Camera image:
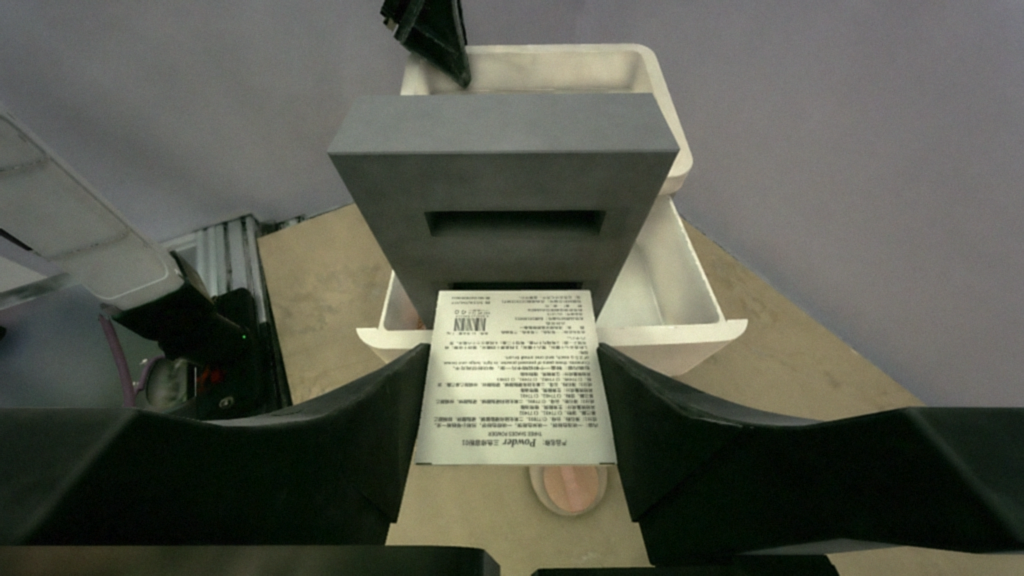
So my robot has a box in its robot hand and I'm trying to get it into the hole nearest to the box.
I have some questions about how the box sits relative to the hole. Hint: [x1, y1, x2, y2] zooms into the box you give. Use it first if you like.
[290, 200, 600, 510]
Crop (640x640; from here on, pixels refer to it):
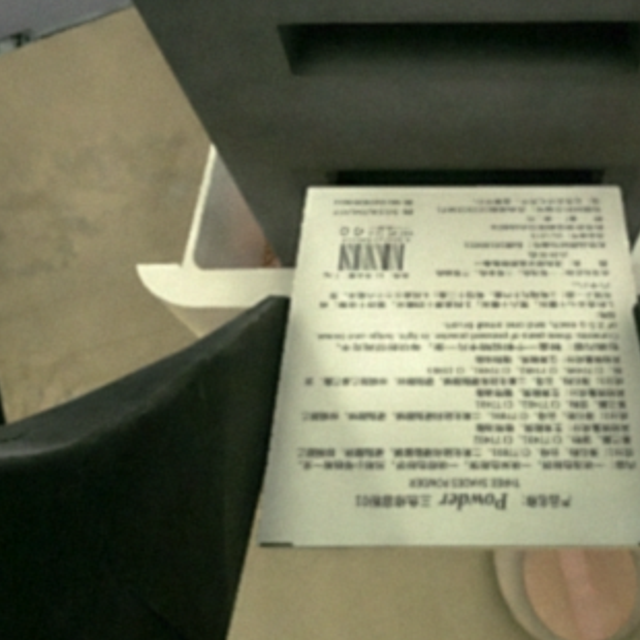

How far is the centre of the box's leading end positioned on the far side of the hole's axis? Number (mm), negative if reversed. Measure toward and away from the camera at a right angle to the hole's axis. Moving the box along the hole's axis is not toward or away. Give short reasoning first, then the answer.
Leading end at [463, 201], hole at [464, 185]
Gap along the axis ≈ 14.3 mm
Pushed straight in, it lands at [463, 155]
Its miss has a component of 29.5 px towards the camera
Scale that way ≈ 2.0 px/mm
Offset = 29.5 / 2.0 = 14.8 mm
Answer: -14.8
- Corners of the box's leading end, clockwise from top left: [307, 186], [620, 185], [608, 214], [318, 215]
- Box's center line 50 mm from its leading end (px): [464, 402]
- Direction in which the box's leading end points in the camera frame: [0.00, -0.85, 0.53]
